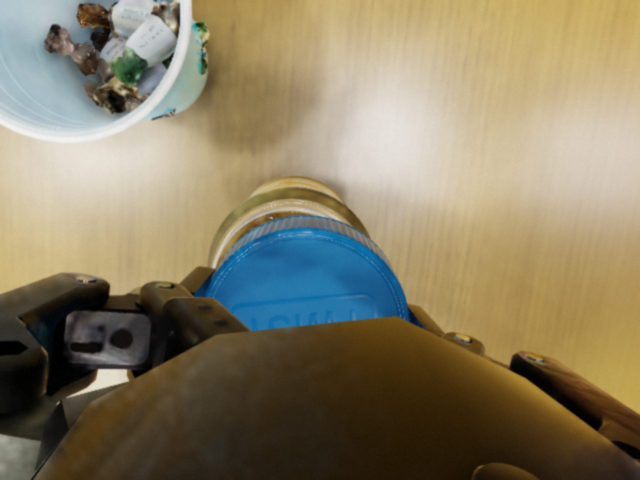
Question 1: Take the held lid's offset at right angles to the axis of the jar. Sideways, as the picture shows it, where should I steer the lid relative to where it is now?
Further left
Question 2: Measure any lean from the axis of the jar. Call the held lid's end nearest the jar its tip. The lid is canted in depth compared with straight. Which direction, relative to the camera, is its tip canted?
Toward the camera
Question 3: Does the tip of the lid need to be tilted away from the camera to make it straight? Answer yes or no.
yes
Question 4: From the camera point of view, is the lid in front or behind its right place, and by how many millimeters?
Behind, 5.7 mm
